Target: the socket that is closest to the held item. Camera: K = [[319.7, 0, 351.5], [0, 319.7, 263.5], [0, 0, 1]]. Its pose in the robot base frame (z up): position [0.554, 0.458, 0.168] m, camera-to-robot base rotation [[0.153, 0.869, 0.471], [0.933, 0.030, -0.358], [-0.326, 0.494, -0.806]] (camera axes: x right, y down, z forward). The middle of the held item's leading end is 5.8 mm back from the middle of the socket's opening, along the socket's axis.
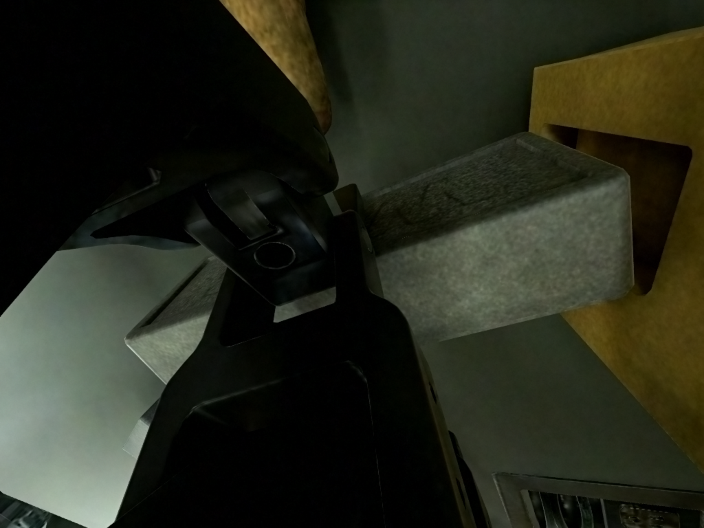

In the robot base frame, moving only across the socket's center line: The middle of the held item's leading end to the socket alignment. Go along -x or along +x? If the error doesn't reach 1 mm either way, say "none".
+x

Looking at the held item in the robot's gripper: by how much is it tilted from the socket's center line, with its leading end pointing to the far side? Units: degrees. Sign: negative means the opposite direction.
-9

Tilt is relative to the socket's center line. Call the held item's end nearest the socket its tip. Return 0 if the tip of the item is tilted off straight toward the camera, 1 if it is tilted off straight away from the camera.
0

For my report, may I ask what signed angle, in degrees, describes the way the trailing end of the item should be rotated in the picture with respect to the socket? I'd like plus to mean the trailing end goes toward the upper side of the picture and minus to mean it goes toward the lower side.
+13°

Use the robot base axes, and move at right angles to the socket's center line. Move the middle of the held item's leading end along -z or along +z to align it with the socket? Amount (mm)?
5.2 mm -z

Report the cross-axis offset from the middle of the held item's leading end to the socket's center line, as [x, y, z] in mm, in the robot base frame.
[2.3, -1.6, -5.2]

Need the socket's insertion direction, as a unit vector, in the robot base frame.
[0.00, 0.96, -0.29]

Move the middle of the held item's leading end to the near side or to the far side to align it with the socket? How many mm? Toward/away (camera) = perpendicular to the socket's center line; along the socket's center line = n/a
5.9 mm to the far side

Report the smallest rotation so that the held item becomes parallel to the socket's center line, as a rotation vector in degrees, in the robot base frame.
[-3, -4, -14]

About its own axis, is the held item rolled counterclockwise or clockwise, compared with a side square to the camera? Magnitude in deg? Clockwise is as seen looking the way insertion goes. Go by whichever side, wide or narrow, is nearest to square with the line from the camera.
27° clockwise

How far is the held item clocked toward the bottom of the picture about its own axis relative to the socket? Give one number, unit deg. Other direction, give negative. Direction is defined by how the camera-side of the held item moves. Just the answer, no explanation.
2
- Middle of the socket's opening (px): (584, 196)
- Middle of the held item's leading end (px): (574, 196)
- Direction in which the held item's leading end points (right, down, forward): [0.91, -0.31, -0.28]
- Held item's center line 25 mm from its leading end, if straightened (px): (474, 209)
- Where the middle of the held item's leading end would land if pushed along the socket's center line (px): (598, 193)
